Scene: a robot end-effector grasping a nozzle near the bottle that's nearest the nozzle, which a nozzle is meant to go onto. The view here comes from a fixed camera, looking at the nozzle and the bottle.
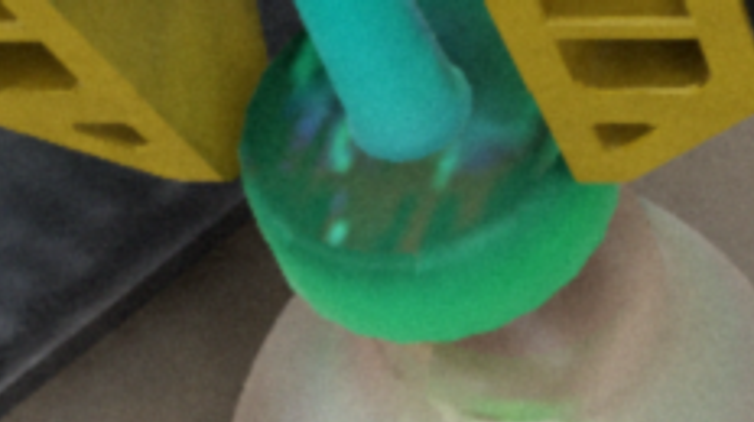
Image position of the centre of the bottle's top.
(514,240)
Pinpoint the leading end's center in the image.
(446,193)
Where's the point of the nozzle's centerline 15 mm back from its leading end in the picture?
(402,94)
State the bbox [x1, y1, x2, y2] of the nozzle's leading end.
[270, 46, 624, 347]
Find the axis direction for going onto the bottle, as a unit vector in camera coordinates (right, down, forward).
[-0.02, 0.48, 0.87]
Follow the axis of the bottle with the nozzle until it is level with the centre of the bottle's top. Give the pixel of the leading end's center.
(450,231)
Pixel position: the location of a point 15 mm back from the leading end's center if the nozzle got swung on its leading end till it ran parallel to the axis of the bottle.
(435,95)
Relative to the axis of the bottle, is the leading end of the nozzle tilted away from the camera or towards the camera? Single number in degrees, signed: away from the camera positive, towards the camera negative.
-2
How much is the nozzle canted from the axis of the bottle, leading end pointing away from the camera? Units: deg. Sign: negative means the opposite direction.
-2
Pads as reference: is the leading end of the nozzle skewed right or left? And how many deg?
0 degrees
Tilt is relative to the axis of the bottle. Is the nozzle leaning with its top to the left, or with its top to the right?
Top to the left
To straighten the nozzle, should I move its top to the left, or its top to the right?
Top to the right
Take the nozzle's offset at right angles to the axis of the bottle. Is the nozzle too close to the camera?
No.
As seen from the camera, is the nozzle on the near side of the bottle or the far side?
far
